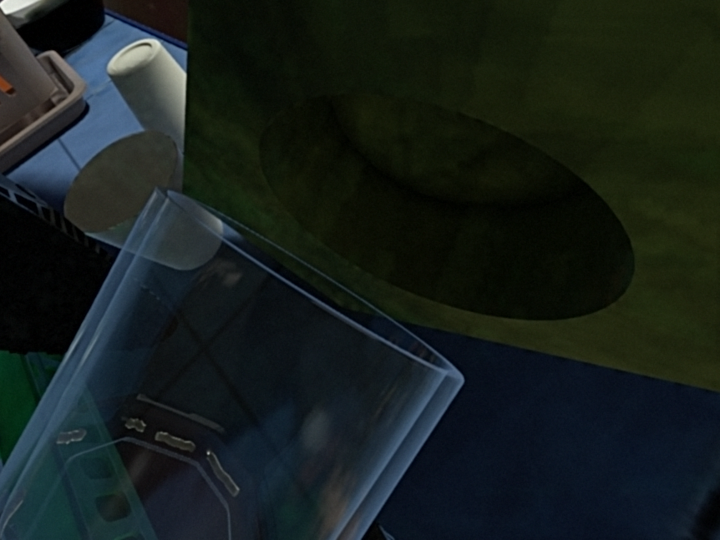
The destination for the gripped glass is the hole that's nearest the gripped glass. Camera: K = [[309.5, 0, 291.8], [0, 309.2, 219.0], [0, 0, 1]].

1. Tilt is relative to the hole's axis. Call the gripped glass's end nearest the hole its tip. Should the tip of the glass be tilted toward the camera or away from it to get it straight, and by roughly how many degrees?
Away from the camera, 16°
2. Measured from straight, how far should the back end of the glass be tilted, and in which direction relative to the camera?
16°, toward the camera
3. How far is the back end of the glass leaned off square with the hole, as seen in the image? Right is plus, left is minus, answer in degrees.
-2°
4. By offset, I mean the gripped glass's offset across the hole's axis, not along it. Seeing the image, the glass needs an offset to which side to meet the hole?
The right
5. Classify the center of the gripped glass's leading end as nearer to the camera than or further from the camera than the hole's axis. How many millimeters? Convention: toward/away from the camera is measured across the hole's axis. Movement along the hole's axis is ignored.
further, 4.0 mm
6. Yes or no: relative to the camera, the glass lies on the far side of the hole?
Yes
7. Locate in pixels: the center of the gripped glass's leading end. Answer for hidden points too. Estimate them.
(303, 269)
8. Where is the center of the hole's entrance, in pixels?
(394, 231)
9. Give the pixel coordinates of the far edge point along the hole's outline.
(362, 269)
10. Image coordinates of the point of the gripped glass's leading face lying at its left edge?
(183, 193)
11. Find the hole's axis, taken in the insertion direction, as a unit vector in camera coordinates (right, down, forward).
[0.52, -0.79, 0.32]
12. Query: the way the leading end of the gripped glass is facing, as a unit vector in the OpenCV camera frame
[0.52, -0.85, 0.06]
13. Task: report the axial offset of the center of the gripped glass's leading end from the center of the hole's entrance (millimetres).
18.0 mm
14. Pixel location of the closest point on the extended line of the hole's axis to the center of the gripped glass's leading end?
(360, 298)
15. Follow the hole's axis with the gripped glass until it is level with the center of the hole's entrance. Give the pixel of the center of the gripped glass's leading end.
(339, 210)
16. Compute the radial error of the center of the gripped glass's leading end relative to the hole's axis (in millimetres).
14.6 mm
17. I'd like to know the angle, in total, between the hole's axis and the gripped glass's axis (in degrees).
16 degrees
